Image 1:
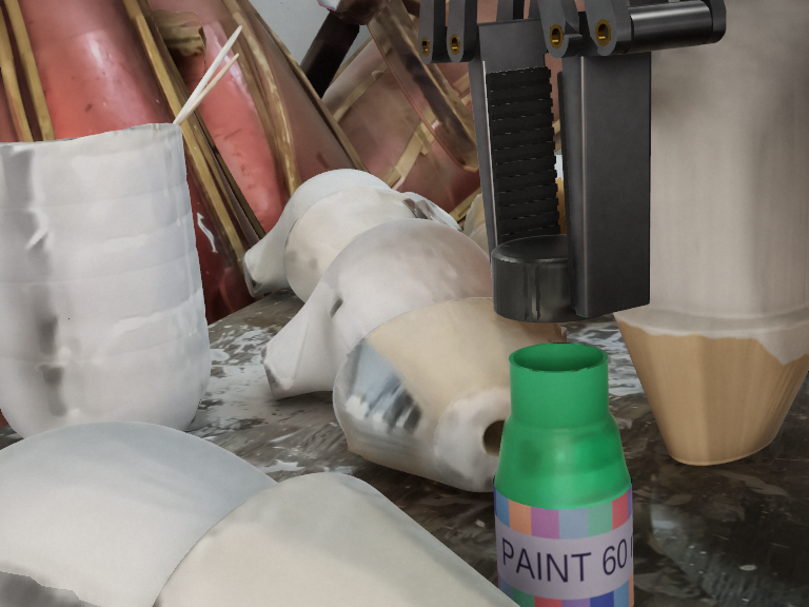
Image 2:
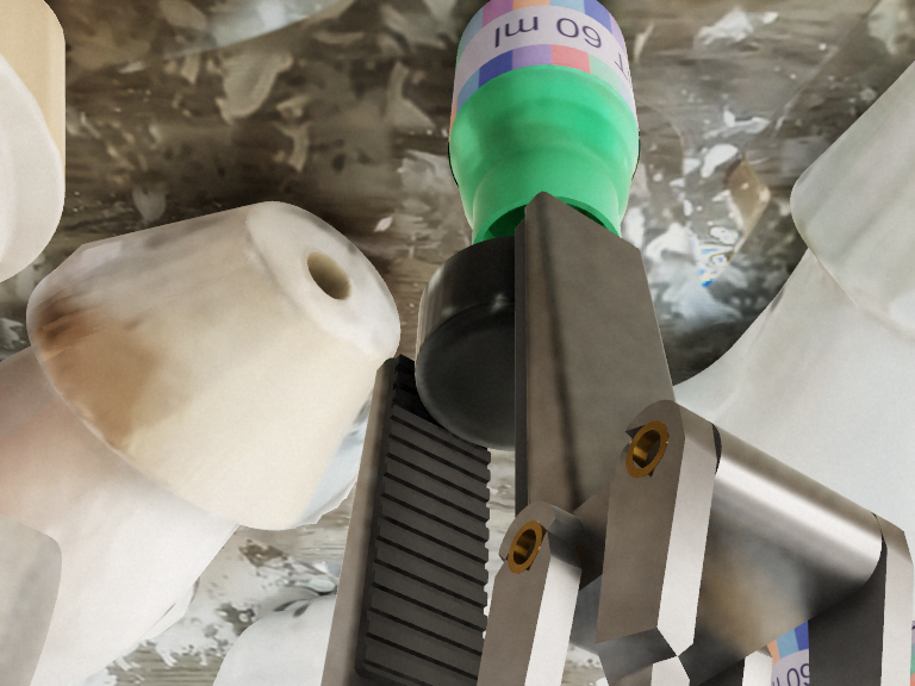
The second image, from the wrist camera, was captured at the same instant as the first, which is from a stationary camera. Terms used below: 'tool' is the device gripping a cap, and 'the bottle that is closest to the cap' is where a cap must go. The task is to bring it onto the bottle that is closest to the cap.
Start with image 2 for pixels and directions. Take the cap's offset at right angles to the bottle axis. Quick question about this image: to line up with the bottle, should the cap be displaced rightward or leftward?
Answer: It should be displaced rightward.
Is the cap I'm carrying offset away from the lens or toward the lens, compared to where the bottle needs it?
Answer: It's offset away from the lens.
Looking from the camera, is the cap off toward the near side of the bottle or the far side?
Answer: Far side
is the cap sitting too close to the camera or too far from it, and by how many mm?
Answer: too far from the camera, 2.1 mm
